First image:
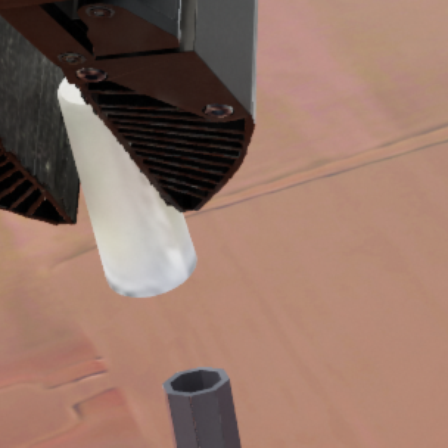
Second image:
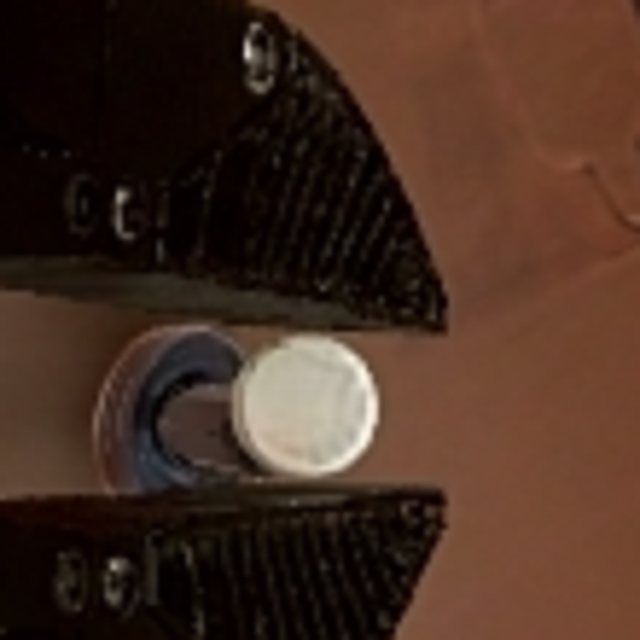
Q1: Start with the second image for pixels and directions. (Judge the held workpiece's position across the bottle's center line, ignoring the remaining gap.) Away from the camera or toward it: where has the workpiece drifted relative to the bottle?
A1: Toward it

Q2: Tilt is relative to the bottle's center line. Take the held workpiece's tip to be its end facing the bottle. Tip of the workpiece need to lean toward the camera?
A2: Yes

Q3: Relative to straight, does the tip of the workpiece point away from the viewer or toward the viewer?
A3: away

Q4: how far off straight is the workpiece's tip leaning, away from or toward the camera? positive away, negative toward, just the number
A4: +15°

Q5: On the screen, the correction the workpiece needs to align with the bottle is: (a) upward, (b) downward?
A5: (b) downward

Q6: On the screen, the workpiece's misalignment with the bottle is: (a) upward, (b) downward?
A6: (a) upward

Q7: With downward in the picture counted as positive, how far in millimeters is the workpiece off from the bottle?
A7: -4 mm
